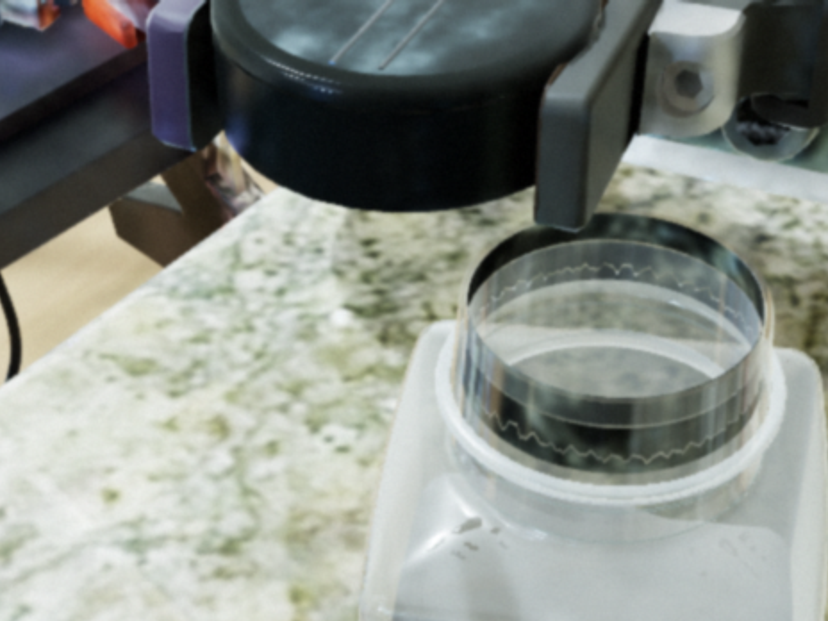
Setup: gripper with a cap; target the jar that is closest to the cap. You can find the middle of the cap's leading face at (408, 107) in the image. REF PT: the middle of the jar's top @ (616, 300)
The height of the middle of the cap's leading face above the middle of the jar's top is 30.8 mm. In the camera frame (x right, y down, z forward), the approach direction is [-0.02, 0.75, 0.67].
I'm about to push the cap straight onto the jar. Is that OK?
Not yet. Shift the cap 32 mm to the right and 5 mm toward the viewer. Then push it straight on.

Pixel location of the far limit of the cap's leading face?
(418, 12)

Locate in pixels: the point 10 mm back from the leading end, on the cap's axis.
(407, 47)

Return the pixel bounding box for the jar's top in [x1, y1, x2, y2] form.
[459, 208, 774, 403]

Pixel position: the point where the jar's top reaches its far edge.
(612, 207)

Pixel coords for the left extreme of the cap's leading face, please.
(221, 103)

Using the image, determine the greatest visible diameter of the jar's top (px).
316

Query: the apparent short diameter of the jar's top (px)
194

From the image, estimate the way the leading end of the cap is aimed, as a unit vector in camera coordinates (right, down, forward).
[-0.01, 0.76, 0.65]

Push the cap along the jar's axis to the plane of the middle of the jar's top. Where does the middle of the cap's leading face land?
(411, 275)

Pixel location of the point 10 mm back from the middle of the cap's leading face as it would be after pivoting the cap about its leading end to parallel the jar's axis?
(407, 47)

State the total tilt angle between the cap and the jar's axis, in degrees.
1
